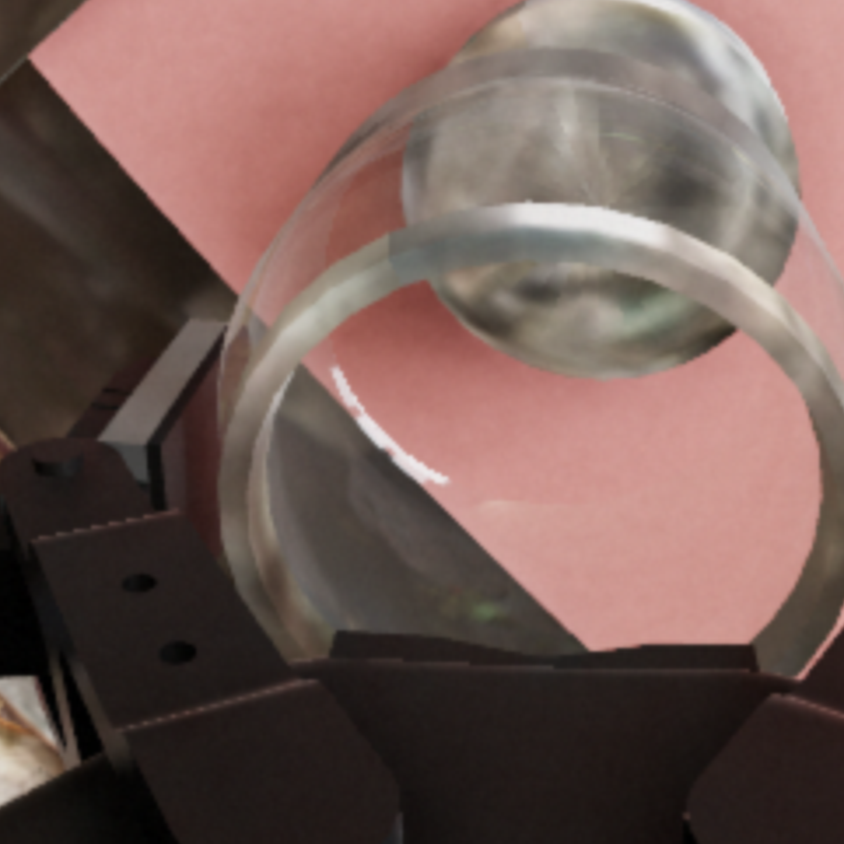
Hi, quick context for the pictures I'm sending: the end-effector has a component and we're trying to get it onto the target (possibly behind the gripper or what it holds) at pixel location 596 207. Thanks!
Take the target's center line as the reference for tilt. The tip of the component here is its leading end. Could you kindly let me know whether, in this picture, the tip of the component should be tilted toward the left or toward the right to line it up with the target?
The tip should be tilted toward the right.
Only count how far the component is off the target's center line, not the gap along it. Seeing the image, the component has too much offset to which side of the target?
The left
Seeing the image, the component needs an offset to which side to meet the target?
The right
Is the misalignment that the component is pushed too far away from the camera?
Yes
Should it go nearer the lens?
Yes
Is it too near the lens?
No
